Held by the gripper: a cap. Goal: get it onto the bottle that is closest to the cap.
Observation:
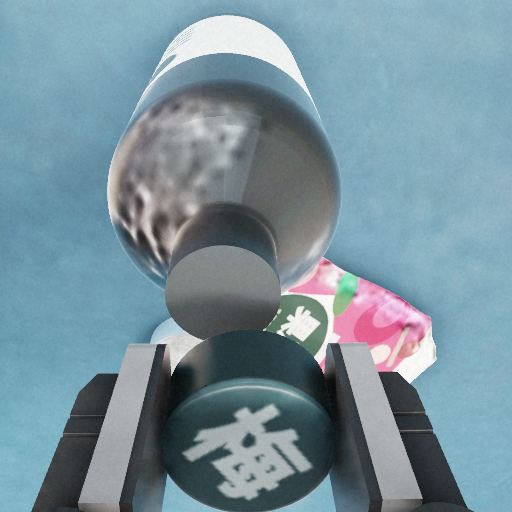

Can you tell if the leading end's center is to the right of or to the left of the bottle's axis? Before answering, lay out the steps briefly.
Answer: Leading end at (247, 395), bottle at (223, 296)
Gap along the axis ≈ 18.3 mm
Pushed straight on, it lands at (246, 336)
Its miss has a component of 23.3 px right
Scale that way ≈ 4.74 px/mm
Offset = 23.3 / 4.74 = 4.9 mm
Final answer: Right

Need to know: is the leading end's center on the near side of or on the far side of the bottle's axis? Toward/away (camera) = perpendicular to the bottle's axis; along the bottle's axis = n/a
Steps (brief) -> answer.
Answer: Leading end at (247, 395), bottle at (223, 296)
Gap along the axis ≈ 18.3 mm
Pushed straight on, it lands at (246, 336)
Its miss has a component of 39.7 px to the far side
Scale that way ≈ 3.9 px/mm
Offset = 39.7 / 3.9 = 10.2 mm
Final answer: Far side

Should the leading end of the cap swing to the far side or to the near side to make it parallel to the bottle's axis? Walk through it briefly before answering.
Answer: Leading end at (247, 395)
10 mm back along its center line: (248, 432)
If it were straight, that would be at (249, 435)
The difference has a component of 2.2 px to the near side
At about 4.2 px/mm, that's 2.2 / 4.2 = 0.5 mm
Its tail end leans asin(0.5 / 10) = 3° that way, so its leading end points to the far side
Final answer: Near side

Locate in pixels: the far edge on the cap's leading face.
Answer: (247, 454)

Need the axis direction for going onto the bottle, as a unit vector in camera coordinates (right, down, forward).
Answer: [-0.03, -0.49, 0.87]

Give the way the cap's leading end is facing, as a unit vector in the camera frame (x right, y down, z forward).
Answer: [-0.02, -0.44, 0.90]

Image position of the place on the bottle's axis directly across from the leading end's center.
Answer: (221, 352)
